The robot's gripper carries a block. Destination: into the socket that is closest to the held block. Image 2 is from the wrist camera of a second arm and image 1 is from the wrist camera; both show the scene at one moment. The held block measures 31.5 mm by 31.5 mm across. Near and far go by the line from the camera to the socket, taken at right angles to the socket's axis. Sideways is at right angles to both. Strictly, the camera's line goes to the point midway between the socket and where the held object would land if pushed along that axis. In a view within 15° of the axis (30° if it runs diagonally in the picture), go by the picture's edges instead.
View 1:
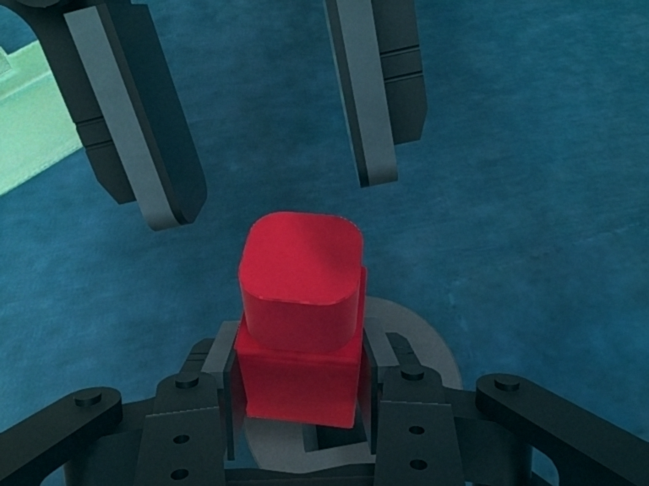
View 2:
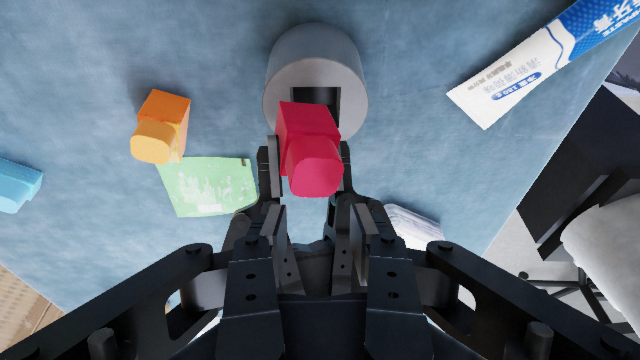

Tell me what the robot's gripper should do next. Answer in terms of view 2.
Swing the block's rear end 11° left and 6° away from the camera, pivoting on its leading end. Turn it 13° counterclockwise, as seen from its rear end. Shift the block 11 mm right. Then guide it straight in.

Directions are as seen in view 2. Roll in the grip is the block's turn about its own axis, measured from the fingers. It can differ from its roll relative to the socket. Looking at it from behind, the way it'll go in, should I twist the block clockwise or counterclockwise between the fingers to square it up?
counterclockwise

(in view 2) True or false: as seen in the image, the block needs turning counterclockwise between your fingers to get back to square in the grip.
True
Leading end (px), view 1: [306, 375]
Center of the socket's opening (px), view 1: [349, 391]
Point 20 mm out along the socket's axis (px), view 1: [340, 368]
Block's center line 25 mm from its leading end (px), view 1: [305, 331]
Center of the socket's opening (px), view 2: [315, 108]
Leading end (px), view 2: [299, 124]
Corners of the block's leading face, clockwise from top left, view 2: [279, 100], [327, 105], [317, 145], [272, 142]
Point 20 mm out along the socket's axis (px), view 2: [315, 125]
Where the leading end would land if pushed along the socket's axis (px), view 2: [300, 108]
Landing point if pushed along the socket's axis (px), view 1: [317, 396]

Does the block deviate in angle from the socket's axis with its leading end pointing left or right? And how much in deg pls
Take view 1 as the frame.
12° left

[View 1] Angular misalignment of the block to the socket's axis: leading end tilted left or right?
Left

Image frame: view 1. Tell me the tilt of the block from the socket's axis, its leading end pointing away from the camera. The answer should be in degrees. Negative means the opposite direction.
-2
